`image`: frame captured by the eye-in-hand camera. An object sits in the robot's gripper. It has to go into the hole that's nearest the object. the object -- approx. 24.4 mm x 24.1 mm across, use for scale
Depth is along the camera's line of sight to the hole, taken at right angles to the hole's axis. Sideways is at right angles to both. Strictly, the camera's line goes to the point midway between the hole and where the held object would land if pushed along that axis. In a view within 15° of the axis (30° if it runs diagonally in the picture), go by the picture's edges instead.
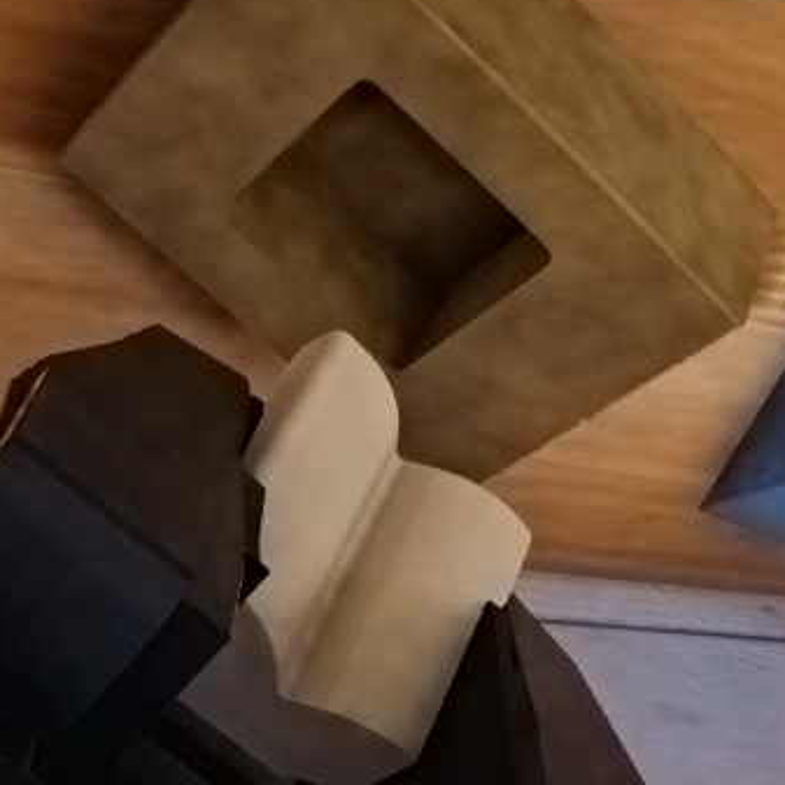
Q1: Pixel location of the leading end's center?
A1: [340, 482]
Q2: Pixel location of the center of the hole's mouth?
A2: [381, 233]
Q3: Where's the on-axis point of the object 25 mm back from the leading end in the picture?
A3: [220, 712]
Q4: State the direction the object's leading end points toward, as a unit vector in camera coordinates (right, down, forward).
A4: [0.31, -0.72, 0.62]
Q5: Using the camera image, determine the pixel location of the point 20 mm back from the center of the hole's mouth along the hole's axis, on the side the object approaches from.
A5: [302, 356]
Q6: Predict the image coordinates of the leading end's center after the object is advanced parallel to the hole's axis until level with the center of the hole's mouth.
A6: [457, 271]
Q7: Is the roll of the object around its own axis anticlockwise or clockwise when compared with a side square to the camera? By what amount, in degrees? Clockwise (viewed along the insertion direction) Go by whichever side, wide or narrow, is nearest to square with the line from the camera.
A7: clockwise, 26°
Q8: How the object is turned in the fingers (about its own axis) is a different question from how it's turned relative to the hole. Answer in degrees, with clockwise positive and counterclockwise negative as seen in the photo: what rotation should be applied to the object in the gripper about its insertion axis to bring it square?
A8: -8°
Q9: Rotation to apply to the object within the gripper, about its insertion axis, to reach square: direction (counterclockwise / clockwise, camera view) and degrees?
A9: counterclockwise, 8°
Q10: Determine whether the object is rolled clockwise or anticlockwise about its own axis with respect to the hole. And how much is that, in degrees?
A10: clockwise, 7°
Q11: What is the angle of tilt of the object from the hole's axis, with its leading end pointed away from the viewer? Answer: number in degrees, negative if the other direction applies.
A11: -1
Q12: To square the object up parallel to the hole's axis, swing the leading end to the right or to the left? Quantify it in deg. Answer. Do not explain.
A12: right, 1°
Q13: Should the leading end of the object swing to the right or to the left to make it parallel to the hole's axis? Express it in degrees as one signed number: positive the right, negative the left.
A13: +1
